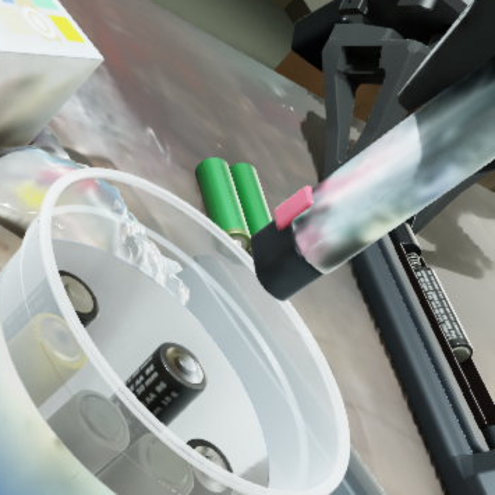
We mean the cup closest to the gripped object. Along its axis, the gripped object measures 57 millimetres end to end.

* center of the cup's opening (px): (203, 320)
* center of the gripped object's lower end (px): (266, 269)
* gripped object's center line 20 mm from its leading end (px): (350, 209)
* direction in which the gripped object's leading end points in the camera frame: [-0.67, 0.56, 0.49]
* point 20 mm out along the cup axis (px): (274, 258)

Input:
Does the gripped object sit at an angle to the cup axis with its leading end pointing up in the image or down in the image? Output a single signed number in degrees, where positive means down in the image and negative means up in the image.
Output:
-5

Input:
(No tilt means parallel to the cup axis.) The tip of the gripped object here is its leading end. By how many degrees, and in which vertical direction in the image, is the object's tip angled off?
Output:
5° up

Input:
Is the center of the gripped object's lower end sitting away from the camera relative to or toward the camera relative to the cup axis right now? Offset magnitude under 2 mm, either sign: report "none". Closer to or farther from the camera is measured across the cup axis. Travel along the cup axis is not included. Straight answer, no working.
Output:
none
